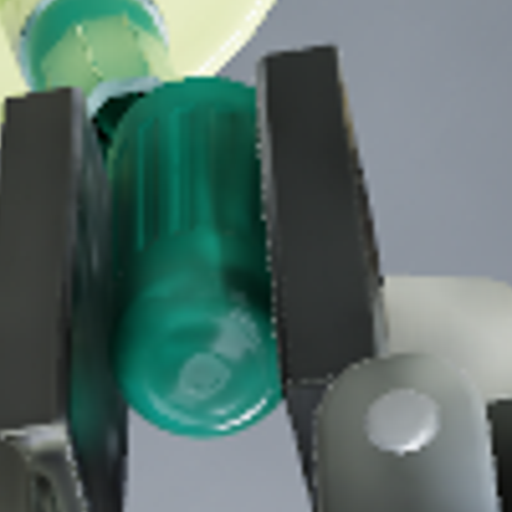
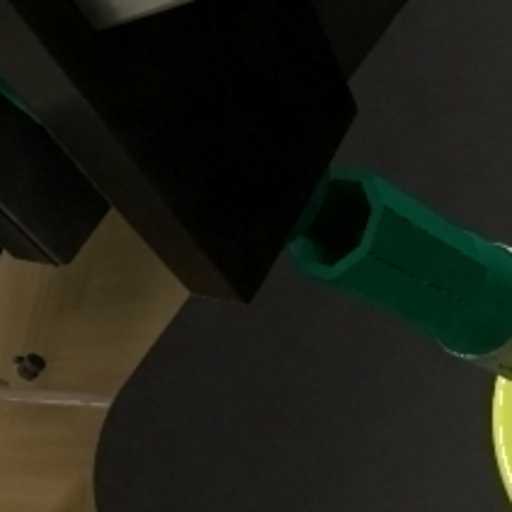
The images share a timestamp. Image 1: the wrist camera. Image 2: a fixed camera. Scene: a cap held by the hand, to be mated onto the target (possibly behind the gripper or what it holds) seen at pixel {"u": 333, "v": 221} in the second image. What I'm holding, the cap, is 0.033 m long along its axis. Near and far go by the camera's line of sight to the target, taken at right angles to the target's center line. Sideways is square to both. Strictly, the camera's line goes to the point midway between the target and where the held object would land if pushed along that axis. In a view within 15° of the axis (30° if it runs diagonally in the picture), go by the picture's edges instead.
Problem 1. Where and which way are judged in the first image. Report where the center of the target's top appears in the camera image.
(133, 141)
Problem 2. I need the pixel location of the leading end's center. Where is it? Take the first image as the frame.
(205, 159)
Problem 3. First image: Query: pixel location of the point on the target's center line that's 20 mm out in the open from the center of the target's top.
(165, 216)
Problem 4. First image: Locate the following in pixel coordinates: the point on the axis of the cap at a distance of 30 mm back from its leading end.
(205, 346)
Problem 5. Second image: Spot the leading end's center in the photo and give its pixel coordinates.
(255, 190)
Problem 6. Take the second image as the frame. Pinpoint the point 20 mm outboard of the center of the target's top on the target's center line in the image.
(187, 144)
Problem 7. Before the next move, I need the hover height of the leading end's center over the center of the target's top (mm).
7 mm
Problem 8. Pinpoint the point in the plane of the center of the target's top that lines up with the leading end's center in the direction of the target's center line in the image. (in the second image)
(297, 212)
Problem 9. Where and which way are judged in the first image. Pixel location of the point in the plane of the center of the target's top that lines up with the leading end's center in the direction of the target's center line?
(193, 136)
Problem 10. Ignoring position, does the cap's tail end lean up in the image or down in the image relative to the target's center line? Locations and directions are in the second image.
Up
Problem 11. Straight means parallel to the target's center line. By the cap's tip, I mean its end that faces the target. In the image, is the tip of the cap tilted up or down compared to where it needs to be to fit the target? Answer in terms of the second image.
down
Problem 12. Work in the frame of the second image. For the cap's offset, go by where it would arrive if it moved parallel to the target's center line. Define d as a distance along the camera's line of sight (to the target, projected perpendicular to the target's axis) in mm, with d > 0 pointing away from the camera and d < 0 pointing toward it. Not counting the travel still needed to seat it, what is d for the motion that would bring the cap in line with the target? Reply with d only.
-6
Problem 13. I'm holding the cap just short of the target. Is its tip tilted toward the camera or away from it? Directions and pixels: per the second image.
Away from the camera.
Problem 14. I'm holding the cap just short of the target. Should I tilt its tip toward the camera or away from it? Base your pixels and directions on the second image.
Toward the camera.
